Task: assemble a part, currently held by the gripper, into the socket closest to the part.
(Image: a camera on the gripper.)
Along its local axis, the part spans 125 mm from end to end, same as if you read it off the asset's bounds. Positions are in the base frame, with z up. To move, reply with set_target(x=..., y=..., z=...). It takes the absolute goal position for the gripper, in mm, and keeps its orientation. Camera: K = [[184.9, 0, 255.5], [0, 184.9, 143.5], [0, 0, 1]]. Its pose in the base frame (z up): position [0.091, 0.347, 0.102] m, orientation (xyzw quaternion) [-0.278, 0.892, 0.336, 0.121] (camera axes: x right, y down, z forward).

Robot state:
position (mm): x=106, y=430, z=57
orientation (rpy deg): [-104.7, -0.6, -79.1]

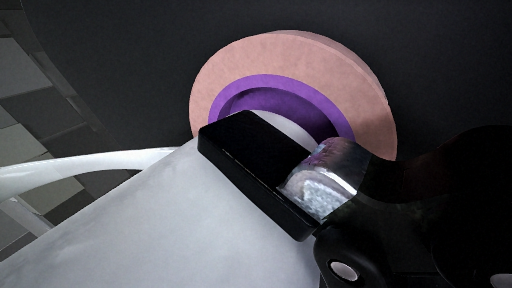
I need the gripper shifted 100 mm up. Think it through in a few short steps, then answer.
Now at x=106, y=430, z=57
Move by x=0, y=0, z=100
x: 106 + 0 = 106
y: 430 + 0 = 430
z: 57 + 100 = 157
Final answer: set_target(x=106, y=430, z=157)
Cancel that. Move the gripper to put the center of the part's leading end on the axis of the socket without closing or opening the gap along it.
set_target(x=108, y=421, z=57)
